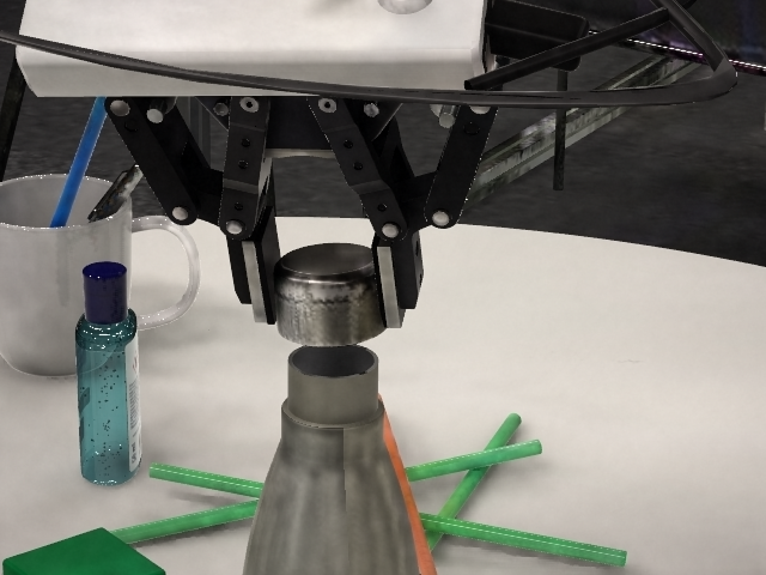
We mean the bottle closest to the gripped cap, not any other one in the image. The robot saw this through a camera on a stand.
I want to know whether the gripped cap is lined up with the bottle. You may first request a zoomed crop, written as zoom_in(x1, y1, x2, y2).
zoom_in(270, 200, 450, 380)
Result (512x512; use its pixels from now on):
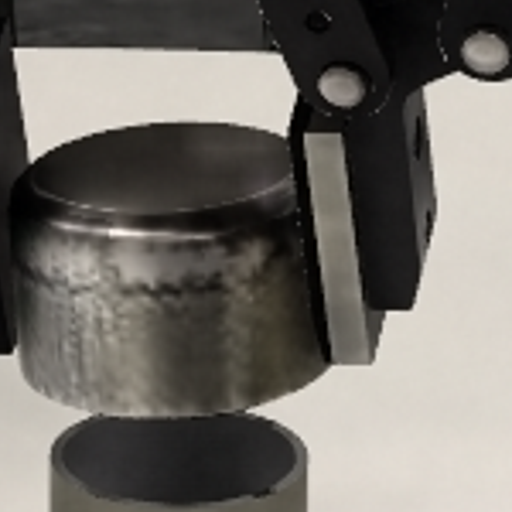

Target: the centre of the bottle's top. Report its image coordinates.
[179, 454]

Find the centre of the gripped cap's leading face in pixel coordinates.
[180, 367]

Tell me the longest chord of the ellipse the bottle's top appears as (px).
256 px

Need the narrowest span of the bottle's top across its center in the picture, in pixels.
104 px

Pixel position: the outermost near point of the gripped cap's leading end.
[179, 427]

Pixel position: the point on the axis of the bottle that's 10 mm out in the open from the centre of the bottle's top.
[179, 380]

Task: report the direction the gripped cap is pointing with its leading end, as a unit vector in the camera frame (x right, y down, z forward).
[0.05, 0.93, 0.36]

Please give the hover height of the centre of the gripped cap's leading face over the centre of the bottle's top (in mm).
11.7 mm

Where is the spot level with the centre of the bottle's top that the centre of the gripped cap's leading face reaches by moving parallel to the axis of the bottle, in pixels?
[179, 454]

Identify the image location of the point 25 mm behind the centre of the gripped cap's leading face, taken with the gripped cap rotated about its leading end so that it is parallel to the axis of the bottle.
[181, 178]

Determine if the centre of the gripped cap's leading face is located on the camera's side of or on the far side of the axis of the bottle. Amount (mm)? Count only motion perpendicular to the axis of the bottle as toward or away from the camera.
0.0 mm

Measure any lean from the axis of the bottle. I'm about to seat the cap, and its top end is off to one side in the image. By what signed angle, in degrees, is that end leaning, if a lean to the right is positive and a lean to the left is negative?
-4°

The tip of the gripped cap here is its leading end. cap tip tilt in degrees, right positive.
4

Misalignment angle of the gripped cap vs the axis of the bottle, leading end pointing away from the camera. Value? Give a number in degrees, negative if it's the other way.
-2
